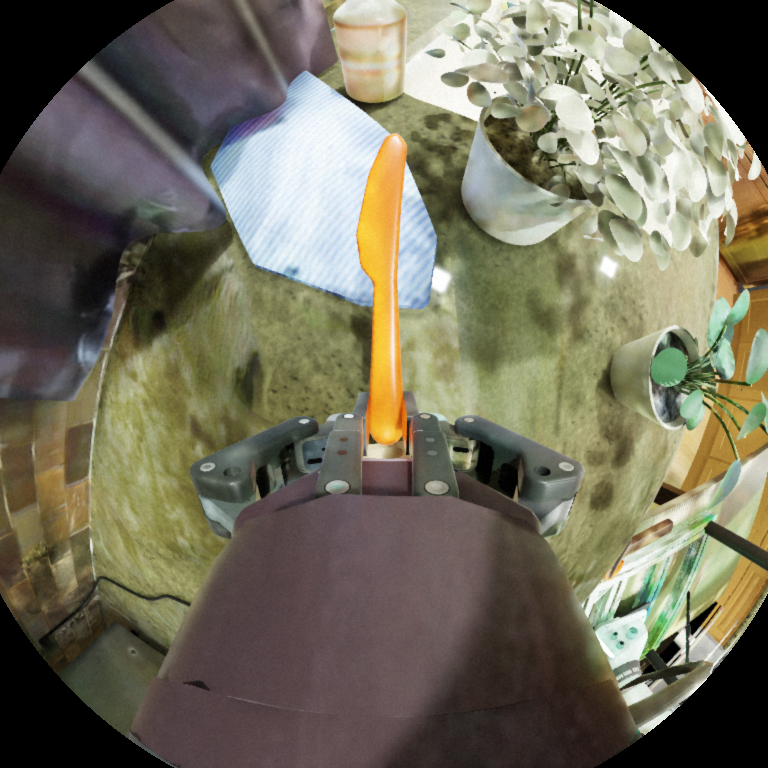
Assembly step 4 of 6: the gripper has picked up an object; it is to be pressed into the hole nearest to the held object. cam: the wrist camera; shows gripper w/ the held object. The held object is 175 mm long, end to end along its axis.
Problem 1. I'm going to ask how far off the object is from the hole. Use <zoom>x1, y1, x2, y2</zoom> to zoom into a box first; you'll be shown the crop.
<zoom>280, 290, 470, 480</zoom>
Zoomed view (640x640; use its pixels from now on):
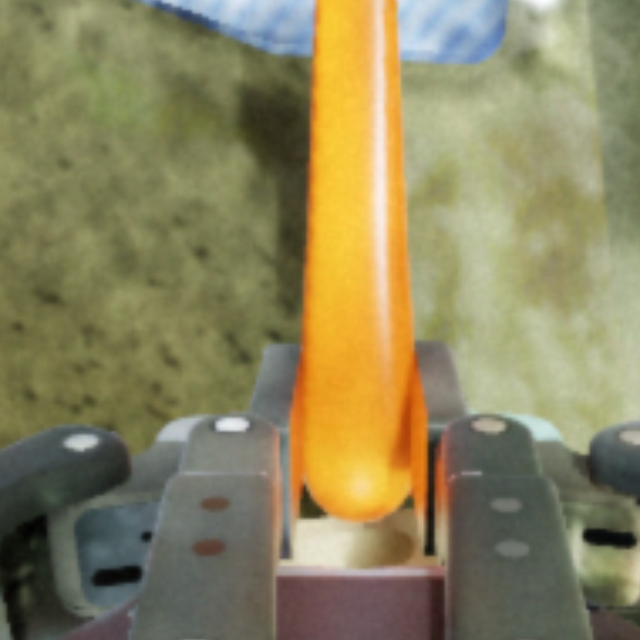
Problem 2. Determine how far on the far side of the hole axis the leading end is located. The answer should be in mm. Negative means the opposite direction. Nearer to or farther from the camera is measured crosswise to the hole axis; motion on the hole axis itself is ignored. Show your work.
Leading end at (360, 518), hole at (352, 551)
Gap along the axis ≈ 1.9 mm
Pushed straight in, it lands at (361, 527)
Its miss has a component of 22.8 px away from the camera
Scale that way ≈ 3.08 px/mm
Offset = 22.8 / 3.08 = 7.4 mm
So: 7.4
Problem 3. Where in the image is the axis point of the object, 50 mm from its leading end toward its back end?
(351, 259)
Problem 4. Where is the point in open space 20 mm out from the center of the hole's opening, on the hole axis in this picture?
(338, 454)
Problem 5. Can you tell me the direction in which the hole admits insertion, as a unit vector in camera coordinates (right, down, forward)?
[0.12, 0.92, 0.36]
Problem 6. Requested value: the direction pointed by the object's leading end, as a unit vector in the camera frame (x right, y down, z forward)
[0.03, 0.92, 0.40]
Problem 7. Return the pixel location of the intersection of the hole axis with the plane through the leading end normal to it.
(351, 543)
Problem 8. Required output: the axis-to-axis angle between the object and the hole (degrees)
5 deg
